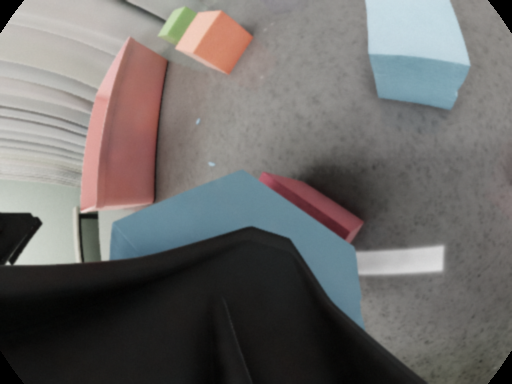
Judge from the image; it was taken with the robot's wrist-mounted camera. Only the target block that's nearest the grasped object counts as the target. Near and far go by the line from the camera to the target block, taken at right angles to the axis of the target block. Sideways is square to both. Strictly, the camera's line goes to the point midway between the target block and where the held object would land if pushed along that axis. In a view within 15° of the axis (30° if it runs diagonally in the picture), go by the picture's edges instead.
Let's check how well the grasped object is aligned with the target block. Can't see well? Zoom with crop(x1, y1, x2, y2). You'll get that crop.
crop(140, 84, 440, 384)
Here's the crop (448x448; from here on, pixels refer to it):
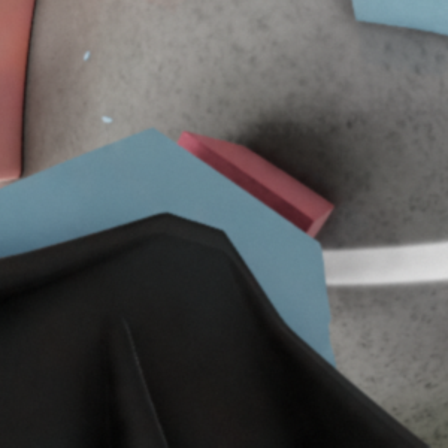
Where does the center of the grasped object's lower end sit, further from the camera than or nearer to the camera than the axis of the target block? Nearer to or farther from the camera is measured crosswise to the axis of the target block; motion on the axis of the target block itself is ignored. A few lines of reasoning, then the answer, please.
Leading end at (183, 257), target block at (201, 237)
Gap along the axis ≈ 18.4 mm
Pushed straight on, it lands at (211, 247)
Its miss has a component of 6.9 px nearer to the camera
Scale that way ≈ 2.31 px/mm
Offset = 6.9 / 2.31 = 3.0 mm
Answer: nearer
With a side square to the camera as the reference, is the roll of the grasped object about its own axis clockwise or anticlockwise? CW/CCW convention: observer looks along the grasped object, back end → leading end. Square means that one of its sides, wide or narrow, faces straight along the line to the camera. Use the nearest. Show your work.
Across its leading end, its midline runs from (109, 203) to (257, 307)
Square to the camera, that would run from (107, 208) to (261, 303)
So it's rolled about 5° clockwise
Answer: clockwise
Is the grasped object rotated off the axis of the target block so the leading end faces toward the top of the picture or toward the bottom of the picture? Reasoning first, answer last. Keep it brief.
Leading end at (183, 257)
10 mm back along its center line: (172, 274)
If it were straight, that would be at (163, 264)
The difference has a component of 12.4 px toward the bottom of the picture
At about 3.39 px/mm, that's 12.4 / 3.39 = 3.7 mm
Its back end leans asin(3.7 / 10) = 22° that way, so its leading end points toward the top of the picture
Answer: up
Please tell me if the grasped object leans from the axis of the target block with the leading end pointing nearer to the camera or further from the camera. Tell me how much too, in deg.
8 degrees further
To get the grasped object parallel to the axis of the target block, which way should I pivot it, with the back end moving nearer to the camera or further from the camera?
further
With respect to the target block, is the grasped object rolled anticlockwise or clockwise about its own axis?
clockwise
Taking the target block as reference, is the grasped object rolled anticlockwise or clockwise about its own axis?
clockwise
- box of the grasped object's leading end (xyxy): [81, 125, 321, 350]
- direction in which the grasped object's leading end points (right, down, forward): [0.34, -0.23, 0.91]
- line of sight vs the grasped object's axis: 36 degrees
